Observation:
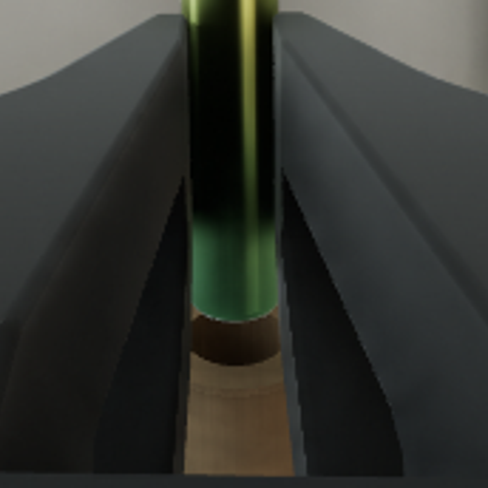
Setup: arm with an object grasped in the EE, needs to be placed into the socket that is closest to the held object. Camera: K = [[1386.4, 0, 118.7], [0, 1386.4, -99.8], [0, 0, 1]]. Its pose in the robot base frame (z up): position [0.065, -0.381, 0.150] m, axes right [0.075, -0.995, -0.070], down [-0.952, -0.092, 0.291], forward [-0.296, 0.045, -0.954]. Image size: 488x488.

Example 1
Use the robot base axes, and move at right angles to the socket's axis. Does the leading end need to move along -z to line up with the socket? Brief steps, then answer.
Move right ≈ 0.0 mm, along [0.13, -0.99, -0.01]
Move farther from the camera ≈ 5.2 mm, along [0.00, 0.01, -1.00]
z: 0.0 × -0.01 + 5.2 × -1.0 = -5.2 mm
Answer: yes
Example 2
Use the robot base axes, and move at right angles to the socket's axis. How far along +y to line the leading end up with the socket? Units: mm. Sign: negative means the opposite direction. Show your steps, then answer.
Move right ≈ 0.0 mm, along [0.13, -0.99, -0.01]
Move farther from the camera ≈ 5.2 mm, along [0.00, 0.01, -1.00]
y: 0.0 × -0.99 + 5.2 × 0.01 = 0.1 mm
Answer: 0.1
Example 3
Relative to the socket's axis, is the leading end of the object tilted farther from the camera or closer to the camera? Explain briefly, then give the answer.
If it were straight, the object would be seen about 57° from end-on
It's seen about 59° from end-on
Its rear end leans 59 - 57 = 2° farther from the camera, so its leading end points closer to the camera
Answer: closer
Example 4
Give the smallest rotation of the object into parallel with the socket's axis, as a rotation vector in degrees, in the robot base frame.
[0, -2, 1]
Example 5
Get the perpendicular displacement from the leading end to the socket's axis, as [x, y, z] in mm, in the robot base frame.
[0.0, 0.1, -5.2]
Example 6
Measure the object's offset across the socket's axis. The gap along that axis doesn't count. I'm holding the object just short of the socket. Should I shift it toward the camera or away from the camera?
I should shift it away from the camera.
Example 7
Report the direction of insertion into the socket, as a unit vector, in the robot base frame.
[-0.99, -0.13, 0.00]
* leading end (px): [234, 307]
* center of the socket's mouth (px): [235, 335]
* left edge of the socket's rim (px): [184, 335]
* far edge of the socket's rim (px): [234, 306]
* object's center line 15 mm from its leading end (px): [232, 143]
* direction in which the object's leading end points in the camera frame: [0.04, 0.97, 0.26]
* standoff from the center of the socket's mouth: 6.2 mm
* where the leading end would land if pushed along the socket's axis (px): [237, 371]
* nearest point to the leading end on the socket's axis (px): [233, 273]
